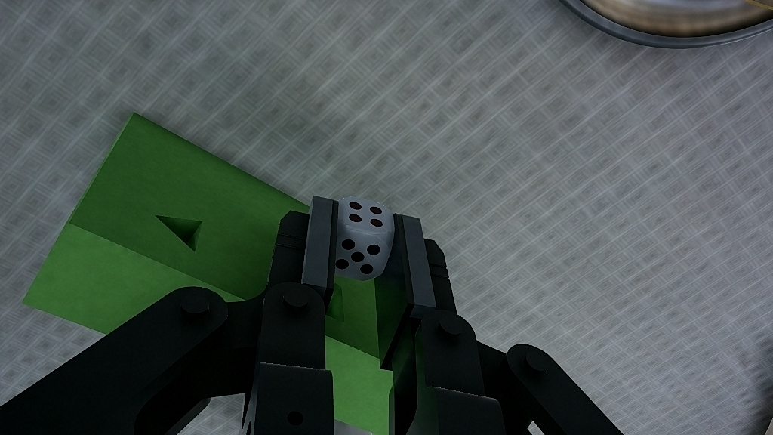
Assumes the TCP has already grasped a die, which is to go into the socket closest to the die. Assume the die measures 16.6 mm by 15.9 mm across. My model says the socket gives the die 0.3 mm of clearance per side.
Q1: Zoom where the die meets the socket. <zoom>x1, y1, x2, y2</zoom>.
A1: <zoom>280, 180, 480, 380</zoom>
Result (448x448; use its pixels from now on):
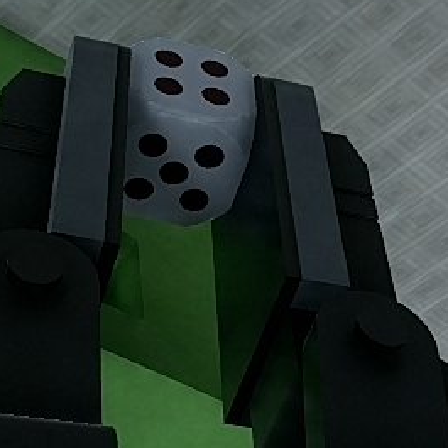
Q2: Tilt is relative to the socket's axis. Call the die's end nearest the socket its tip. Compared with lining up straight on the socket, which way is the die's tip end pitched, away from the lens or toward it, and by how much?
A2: Away from the lens, 12°
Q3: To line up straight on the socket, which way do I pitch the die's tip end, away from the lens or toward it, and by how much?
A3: Toward the lens, 12°
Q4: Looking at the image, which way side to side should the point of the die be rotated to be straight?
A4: Left
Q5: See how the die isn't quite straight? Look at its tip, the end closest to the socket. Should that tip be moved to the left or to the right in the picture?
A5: Left
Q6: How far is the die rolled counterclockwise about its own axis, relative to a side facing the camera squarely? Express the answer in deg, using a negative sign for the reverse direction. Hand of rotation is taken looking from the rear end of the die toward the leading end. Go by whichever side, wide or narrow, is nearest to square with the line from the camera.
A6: 11
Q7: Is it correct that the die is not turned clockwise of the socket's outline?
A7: No
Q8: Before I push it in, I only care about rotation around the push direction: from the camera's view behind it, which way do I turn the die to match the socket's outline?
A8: Counterclockwise
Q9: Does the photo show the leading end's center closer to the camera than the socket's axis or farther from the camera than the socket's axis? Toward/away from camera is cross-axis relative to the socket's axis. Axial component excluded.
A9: Closer
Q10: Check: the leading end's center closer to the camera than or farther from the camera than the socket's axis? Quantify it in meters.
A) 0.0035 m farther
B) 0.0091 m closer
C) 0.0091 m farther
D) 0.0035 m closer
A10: D
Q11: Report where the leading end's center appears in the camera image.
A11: (156, 183)
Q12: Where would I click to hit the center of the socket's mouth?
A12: (87, 253)
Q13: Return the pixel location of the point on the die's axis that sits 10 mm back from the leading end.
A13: (177, 120)
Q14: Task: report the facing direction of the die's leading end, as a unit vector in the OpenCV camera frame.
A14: [-0.28, 0.79, 0.54]
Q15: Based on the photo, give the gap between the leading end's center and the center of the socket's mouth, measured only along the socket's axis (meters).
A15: 0.0165
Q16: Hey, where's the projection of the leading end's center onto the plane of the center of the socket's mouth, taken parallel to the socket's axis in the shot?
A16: (83, 269)
